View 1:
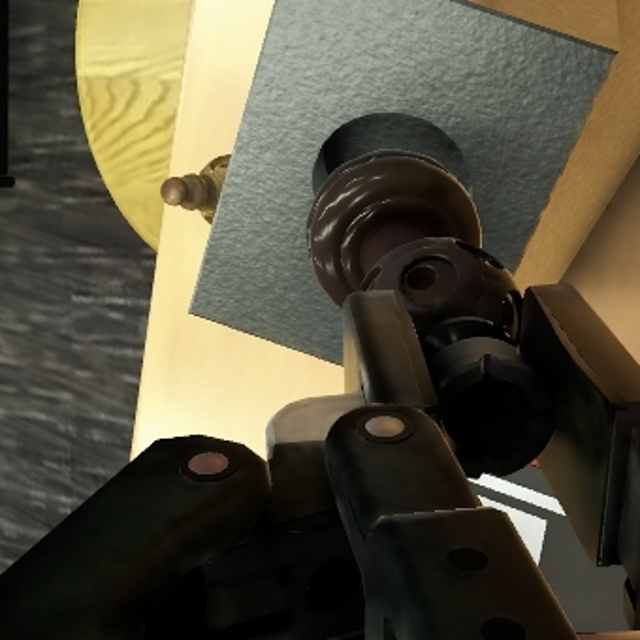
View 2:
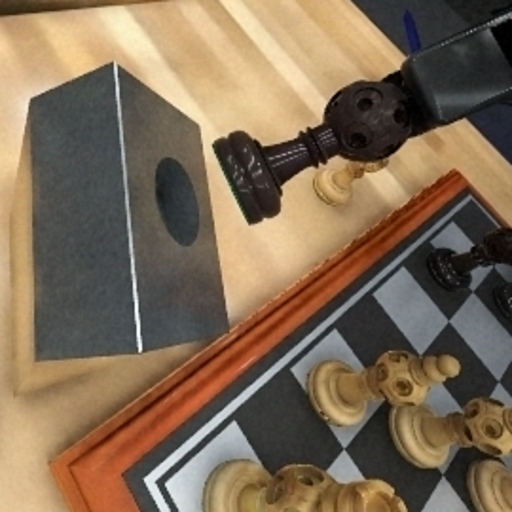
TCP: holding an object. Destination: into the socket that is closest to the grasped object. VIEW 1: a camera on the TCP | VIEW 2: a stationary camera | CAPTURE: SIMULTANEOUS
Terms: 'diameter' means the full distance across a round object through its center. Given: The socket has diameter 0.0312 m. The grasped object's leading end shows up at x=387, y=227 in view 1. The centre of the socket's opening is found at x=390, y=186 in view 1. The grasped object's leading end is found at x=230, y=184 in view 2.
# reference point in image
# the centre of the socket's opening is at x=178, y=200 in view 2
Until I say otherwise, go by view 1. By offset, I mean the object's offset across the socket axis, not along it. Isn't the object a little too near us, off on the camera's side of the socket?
Yes
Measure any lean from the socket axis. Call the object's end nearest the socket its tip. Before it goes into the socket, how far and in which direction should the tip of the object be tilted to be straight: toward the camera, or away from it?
14° toward the camera
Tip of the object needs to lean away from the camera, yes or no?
No
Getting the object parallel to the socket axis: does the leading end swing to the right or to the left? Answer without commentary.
Right
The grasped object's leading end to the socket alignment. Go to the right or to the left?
Left
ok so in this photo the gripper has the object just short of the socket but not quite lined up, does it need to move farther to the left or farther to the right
farther to the left
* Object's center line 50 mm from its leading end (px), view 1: x=443, y=336
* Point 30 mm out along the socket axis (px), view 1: x=369, y=263
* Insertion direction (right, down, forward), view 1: [0.22, -0.55, 0.81]
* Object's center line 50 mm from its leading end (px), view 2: x=380, y=116
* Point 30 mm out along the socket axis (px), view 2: x=263, y=179
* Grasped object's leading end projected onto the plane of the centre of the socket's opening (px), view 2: x=179, y=197
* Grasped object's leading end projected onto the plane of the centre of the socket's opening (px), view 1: x=399, y=181
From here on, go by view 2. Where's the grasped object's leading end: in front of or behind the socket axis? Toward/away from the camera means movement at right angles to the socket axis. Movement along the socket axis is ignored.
Behind
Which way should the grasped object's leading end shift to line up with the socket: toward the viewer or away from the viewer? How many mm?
Toward, 1.6 mm
